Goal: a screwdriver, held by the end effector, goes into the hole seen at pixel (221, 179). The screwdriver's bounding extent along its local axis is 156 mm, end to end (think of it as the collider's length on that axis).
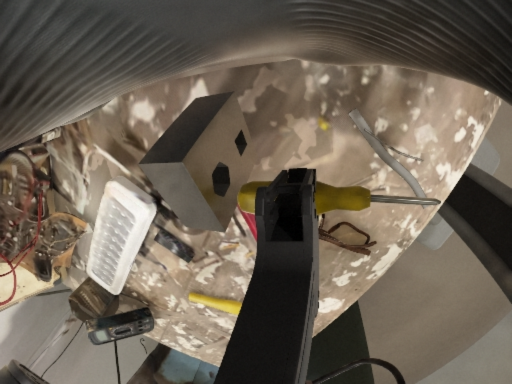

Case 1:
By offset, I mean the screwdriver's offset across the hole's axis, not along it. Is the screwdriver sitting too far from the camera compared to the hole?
Yes
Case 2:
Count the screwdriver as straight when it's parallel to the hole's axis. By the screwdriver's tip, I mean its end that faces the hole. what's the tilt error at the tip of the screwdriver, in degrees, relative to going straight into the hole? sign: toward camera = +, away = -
+2.6°
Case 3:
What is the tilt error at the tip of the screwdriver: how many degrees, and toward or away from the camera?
2.6° toward the camera
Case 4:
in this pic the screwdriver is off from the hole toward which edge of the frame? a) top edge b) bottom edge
b
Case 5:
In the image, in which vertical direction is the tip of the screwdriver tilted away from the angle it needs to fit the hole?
Down
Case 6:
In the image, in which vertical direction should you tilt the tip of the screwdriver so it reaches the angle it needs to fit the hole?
Up
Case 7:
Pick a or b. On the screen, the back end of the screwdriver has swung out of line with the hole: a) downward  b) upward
b
